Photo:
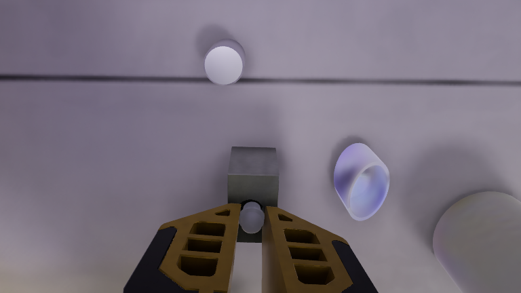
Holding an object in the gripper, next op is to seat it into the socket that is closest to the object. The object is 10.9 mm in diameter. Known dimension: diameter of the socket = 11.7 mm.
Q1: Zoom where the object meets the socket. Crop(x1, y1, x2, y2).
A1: crop(190, 160, 290, 260)
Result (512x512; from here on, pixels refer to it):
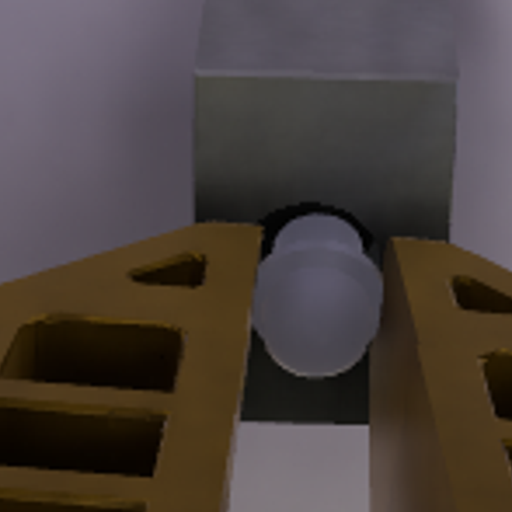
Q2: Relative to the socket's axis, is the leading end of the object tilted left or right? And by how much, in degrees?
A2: 0°
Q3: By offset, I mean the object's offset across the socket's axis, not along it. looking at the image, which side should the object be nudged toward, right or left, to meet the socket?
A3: left
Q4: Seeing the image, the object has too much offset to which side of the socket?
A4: The right
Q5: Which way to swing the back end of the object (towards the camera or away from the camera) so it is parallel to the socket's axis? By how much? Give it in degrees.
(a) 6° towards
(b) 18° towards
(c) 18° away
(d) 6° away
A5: a
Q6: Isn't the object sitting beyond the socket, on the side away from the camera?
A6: No
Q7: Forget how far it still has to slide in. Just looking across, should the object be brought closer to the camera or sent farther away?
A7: farther away
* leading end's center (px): (318,251)
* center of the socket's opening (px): (309,265)
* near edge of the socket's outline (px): (310,202)
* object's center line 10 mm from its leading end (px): (316,327)
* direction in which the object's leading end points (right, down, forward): [-0.01, -0.45, 0.89]
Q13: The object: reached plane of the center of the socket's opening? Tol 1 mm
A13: yes
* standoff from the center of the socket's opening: 0.06 cm
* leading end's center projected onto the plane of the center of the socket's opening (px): (318,247)
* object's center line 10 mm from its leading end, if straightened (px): (317,316)
